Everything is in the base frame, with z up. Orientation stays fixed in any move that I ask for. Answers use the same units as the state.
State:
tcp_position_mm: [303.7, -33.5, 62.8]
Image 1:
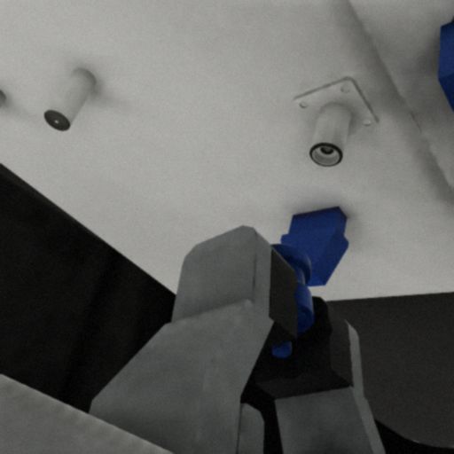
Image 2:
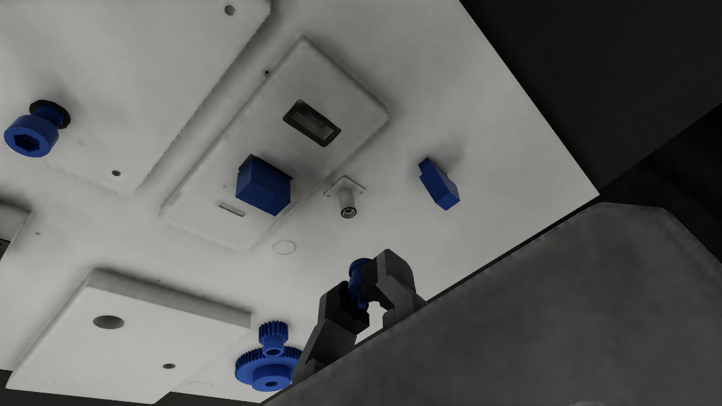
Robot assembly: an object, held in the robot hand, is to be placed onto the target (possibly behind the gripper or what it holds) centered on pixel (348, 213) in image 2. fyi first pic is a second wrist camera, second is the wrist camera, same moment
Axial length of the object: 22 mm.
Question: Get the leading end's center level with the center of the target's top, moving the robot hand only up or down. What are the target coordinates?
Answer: [303.7, -33.5, 30.2]
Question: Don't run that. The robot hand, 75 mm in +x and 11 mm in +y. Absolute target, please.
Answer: [378.7, -22.5, 62.8]
